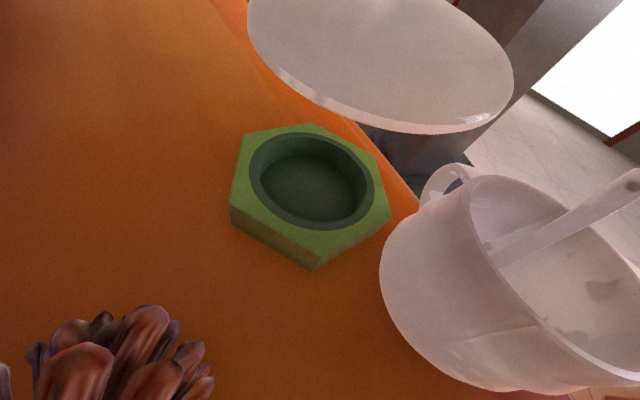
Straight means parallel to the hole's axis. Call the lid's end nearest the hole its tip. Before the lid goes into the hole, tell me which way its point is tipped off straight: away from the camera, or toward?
Away

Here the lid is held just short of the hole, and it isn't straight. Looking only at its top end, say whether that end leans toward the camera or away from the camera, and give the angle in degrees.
Toward the camera, 9°

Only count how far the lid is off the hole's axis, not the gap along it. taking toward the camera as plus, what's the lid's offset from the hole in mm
+24.9 mm

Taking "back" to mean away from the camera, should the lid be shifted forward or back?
back

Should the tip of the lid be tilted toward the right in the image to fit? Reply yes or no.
no

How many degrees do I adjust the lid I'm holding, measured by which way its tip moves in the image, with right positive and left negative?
-3°
